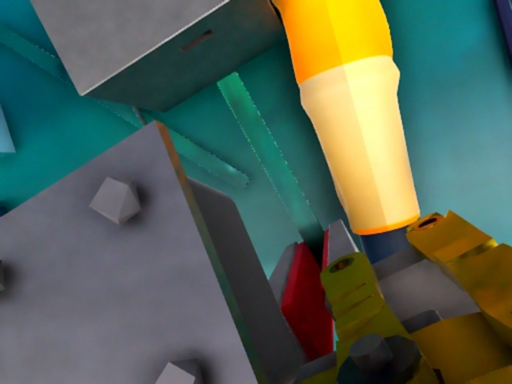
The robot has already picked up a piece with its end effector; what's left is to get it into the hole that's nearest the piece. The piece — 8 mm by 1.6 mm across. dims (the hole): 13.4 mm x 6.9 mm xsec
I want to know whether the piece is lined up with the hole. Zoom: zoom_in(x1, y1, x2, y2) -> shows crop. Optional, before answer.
zoom_in(120, 0, 300, 180)
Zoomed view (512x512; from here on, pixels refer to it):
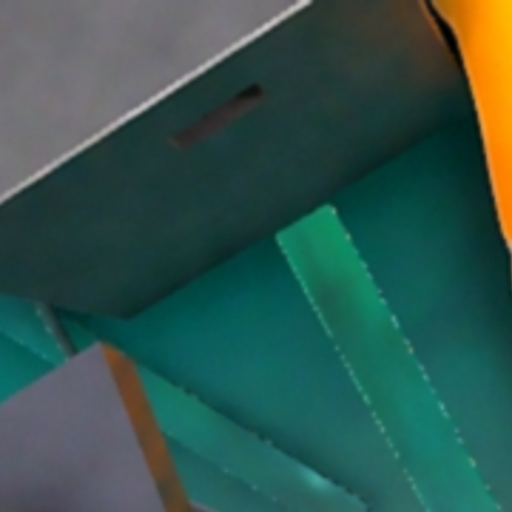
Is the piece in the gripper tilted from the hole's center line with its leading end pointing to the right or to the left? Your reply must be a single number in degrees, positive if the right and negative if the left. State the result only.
-1
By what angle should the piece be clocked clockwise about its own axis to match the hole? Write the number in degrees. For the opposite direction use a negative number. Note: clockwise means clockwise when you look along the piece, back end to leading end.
-4
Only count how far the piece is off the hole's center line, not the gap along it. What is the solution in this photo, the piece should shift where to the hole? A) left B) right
A
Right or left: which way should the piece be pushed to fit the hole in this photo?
It should be pushed to the left.
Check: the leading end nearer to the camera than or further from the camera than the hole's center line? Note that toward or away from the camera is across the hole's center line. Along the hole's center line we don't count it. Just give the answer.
further
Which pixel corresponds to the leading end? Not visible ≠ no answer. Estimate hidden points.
(302, 219)
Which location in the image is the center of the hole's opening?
(218, 118)
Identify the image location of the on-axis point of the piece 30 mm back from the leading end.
(417, 427)
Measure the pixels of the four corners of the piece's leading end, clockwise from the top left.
(274, 234), (329, 202), (331, 204), (277, 237)
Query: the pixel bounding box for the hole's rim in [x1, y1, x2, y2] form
[164, 82, 271, 152]
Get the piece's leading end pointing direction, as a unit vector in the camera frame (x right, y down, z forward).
[-0.48, -0.88, 0.02]
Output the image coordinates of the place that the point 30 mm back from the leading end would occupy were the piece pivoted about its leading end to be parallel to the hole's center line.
(414, 429)
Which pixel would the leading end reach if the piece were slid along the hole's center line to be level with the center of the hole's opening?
(244, 110)
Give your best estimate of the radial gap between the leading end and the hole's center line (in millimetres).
4 mm
